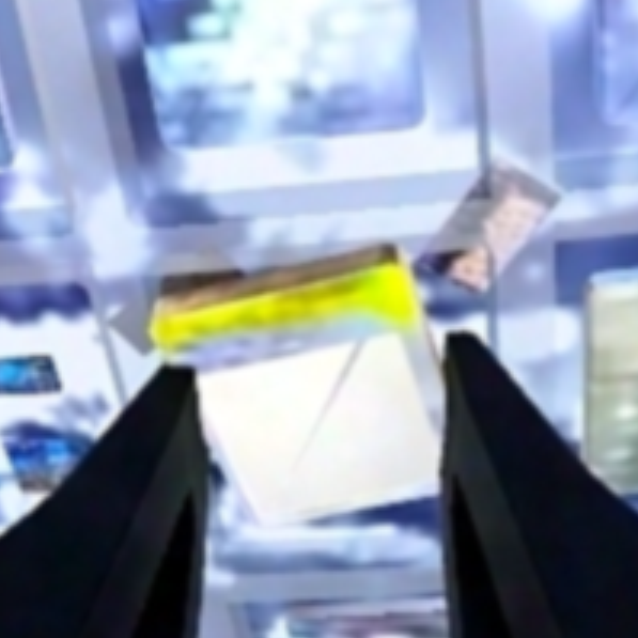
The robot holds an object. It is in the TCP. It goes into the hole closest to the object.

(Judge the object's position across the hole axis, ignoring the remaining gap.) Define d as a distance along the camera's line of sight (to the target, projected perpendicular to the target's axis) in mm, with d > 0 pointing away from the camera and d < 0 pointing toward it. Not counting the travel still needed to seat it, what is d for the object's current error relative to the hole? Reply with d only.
-9
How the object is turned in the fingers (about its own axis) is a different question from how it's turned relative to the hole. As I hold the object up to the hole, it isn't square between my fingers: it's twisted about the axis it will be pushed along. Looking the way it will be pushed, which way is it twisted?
Counterclockwise
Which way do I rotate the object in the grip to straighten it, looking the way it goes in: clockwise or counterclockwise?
clockwise
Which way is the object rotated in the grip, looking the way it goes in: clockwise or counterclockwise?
counterclockwise
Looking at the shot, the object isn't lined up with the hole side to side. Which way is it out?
Left
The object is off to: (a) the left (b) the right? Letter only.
a
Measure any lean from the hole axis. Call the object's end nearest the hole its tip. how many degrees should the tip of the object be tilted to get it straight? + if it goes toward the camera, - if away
-3°
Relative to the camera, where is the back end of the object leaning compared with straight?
Away from the camera
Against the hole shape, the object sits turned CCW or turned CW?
CCW
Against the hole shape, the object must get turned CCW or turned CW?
CW
